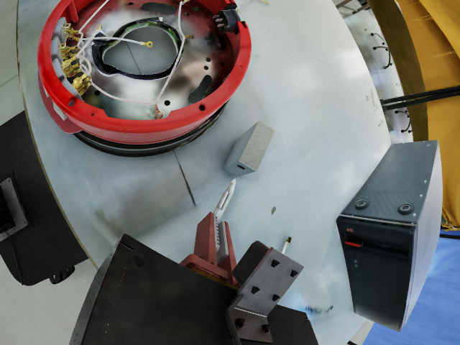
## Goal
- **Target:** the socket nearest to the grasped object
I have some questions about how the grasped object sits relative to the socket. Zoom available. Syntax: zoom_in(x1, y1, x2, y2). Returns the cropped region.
zoom_in(180, 120, 280, 220)
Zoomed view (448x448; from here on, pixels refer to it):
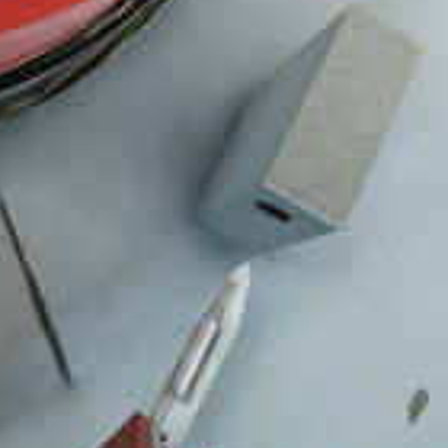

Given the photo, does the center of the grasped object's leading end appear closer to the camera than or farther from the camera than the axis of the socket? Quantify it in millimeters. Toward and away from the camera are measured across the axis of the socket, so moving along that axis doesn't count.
Can't tell exactly from this view: probably between 9.0 mm closer and 3.0 mm farther. A closer look or another angle would help.

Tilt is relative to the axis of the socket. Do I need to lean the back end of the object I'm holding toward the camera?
No.

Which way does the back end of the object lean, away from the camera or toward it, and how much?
Toward the camera, 11.3 degrees.

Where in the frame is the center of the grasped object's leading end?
[247, 264]

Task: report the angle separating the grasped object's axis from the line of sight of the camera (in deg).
66.6°

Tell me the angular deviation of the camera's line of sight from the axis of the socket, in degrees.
74.3°

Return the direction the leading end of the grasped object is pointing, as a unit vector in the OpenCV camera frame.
[0.43, -0.81, 0.41]

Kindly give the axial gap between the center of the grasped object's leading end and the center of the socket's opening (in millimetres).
13.2 mm

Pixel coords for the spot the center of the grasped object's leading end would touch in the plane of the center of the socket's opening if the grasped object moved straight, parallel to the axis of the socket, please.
[273, 211]

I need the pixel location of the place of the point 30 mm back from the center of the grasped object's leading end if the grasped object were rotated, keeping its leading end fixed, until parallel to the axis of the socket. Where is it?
[186, 387]
